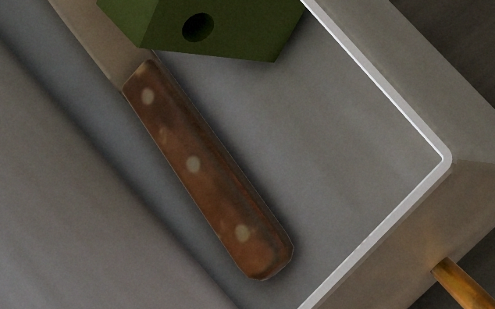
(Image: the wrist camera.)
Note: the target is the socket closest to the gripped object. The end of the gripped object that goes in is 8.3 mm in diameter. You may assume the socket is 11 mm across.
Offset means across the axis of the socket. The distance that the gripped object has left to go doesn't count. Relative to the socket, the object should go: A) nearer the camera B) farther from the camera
A
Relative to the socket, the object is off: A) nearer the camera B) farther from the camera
B
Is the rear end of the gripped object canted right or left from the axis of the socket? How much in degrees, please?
right, 2 deg
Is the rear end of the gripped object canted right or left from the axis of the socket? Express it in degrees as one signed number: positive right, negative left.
2
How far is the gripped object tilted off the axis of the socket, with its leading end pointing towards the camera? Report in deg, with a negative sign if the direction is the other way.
1
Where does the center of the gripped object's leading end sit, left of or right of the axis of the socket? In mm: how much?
right, 3.3 mm
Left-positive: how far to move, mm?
3.3 mm
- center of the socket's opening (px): [198, 27]
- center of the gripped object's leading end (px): [435, 260]
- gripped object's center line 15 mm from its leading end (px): [468, 294]
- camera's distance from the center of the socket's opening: 20.6 cm
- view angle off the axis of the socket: 51 deg
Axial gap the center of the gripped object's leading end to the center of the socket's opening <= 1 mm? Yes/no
no
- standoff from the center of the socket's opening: 106.3 mm
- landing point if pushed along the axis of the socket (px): [215, 31]
